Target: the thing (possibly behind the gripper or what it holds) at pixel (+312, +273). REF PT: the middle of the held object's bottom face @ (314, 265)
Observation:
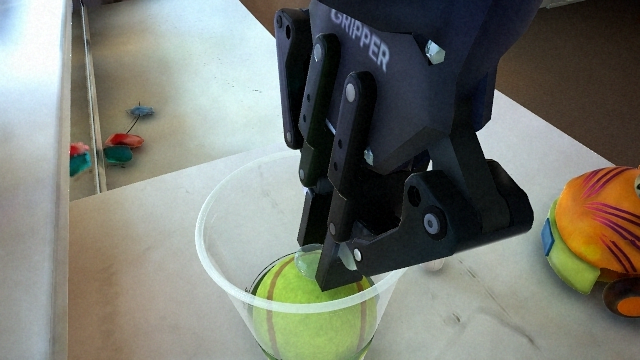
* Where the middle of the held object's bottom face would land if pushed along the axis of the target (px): (315, 274)
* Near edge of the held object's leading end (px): (316, 282)
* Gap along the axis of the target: 6.2 mm
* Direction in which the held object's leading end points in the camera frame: [-0.25, 0.75, 0.61]
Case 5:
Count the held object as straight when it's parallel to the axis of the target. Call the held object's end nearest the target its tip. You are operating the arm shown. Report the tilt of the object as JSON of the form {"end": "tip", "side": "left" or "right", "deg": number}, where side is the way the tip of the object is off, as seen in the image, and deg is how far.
{"end": "tip", "side": "left", "deg": 17}
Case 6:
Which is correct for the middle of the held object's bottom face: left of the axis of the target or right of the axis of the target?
Right
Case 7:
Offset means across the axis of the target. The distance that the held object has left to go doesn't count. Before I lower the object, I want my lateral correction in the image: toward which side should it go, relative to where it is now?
The left.
